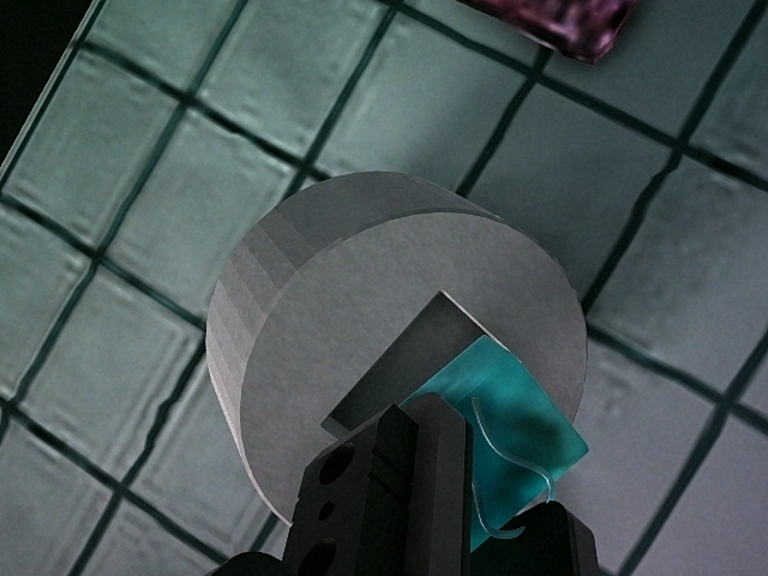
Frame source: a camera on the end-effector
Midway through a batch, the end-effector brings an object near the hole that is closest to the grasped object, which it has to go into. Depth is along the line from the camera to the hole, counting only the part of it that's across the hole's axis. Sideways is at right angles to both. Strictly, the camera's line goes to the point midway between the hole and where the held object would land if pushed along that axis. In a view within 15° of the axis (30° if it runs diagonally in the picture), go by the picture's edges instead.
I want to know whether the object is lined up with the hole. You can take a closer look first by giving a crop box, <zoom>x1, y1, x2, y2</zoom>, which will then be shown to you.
<zoom>260, 190, 610, 540</zoom>
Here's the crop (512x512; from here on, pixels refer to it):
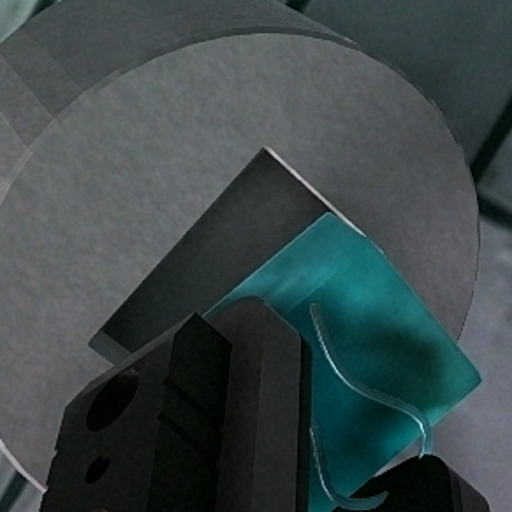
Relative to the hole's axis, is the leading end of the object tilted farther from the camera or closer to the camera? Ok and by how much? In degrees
Farther, 10°
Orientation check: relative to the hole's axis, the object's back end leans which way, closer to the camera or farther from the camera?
Closer
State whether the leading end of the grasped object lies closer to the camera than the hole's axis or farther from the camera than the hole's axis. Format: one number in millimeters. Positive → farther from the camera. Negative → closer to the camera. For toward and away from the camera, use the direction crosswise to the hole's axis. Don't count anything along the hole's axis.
+2
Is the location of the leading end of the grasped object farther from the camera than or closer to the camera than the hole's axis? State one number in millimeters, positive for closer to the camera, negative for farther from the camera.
-2
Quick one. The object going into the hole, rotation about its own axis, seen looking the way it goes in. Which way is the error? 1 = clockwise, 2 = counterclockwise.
1
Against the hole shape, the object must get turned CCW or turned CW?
CCW
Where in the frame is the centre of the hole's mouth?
(240, 297)
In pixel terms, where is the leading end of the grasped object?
(280, 345)
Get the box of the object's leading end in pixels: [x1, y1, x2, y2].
[136, 207, 417, 479]
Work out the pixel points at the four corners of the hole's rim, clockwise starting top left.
(265, 144), (385, 254), (217, 440), (85, 344)
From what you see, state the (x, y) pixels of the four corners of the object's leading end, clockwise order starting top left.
(136, 363), (325, 207), (417, 327), (236, 479)
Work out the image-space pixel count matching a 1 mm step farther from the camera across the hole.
6.8
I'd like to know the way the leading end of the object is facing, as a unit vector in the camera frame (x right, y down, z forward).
[-0.23, -0.19, 0.95]
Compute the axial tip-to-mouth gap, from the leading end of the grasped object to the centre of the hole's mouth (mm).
9 mm
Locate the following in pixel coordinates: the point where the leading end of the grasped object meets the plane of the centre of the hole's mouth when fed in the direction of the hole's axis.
(249, 310)
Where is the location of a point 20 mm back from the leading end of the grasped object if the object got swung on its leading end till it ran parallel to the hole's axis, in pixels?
(359, 433)
